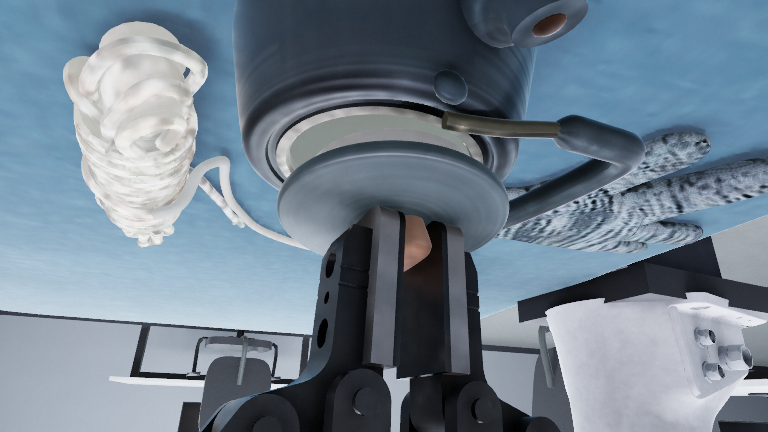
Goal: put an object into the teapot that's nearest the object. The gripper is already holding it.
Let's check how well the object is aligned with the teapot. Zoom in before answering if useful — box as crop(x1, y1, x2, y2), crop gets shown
crop(230, 10, 650, 430)
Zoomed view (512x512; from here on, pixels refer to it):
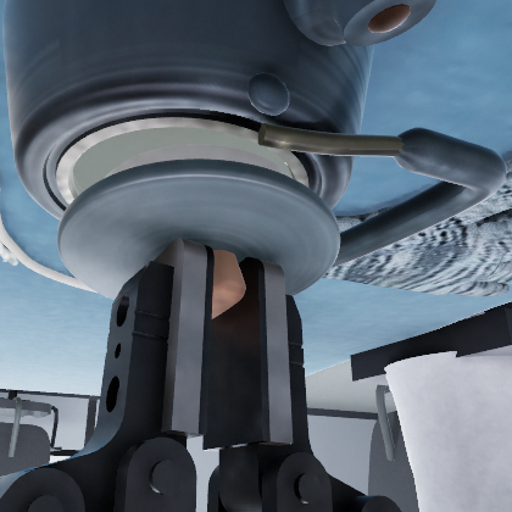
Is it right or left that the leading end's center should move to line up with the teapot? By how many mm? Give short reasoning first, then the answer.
Leading end at [197, 212], teapot at [182, 194]
Gap along the axis ≈ 5.7 mm
Pushed straight in, it lands at [198, 190]
Its miss has a component of 16.1 px right
Scale that way ≈ 4.2 px/mm
Offset = 16.1 / 4.2 = 3.8 mm
So: Left, 3.8 mm
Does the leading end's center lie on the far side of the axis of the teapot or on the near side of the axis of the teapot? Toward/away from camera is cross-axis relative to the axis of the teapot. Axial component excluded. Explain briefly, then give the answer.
Leading end at [197, 212], teapot at [182, 194]
Gap along the axis ≈ 5.7 mm
Pushed straight in, it lands at [198, 190]
Its miss has a component of 4.5 px to the near side
Scale that way ≈ 2.05 px/mm
Offset = 4.5 / 2.05 = 2.2 mm
So: Near side
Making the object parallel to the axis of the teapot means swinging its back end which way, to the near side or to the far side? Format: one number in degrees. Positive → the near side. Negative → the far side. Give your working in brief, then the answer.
Leading end at [197, 212]
10 mm back along its center line: [197, 249]
If it were straight, that would be at [196, 251]
The difference has a component of 2.2 px to the near side
At about 1.75 px/mm, that's 2.2 / 1.75 = 1.3 mm
Its back end leans asin(1.3 / 10) = 7° that way, so its leading end points to the far side
So: -7
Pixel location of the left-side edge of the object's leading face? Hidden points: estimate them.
[94, 210]
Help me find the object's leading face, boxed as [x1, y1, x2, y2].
[93, 143, 303, 262]
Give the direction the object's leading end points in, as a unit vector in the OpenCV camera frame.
[0.01, -0.86, 0.50]
